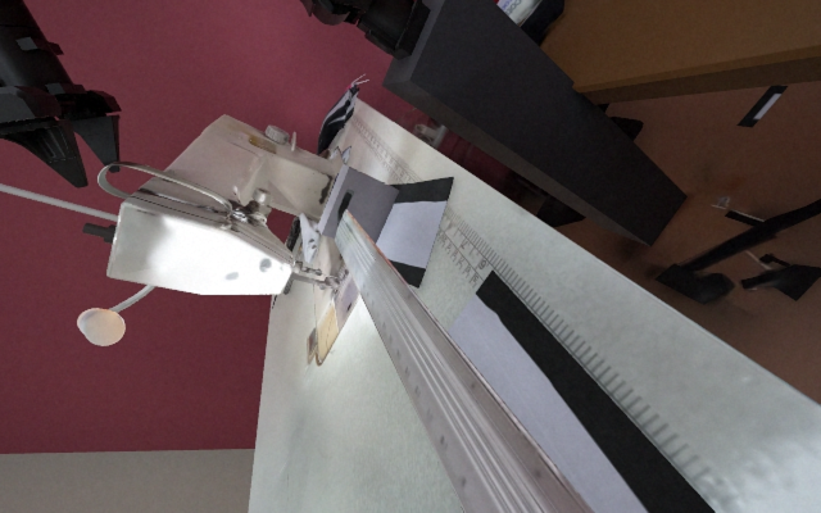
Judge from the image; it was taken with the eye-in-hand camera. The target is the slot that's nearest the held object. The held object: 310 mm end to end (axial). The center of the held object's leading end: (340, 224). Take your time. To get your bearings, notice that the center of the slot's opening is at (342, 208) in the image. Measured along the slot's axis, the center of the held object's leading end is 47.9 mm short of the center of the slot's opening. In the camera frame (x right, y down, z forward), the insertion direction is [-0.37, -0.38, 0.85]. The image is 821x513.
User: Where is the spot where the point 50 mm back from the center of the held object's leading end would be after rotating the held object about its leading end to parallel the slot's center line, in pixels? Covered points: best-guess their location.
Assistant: (352, 245)
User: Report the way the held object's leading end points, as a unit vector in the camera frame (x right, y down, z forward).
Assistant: [-0.37, -0.37, 0.85]
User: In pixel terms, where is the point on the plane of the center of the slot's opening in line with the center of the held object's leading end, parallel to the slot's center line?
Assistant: (331, 211)
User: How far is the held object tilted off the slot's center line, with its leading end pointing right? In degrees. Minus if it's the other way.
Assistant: 0.3
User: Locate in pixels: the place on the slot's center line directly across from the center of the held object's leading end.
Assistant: (353, 222)
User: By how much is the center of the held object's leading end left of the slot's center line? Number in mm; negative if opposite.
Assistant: 11.3
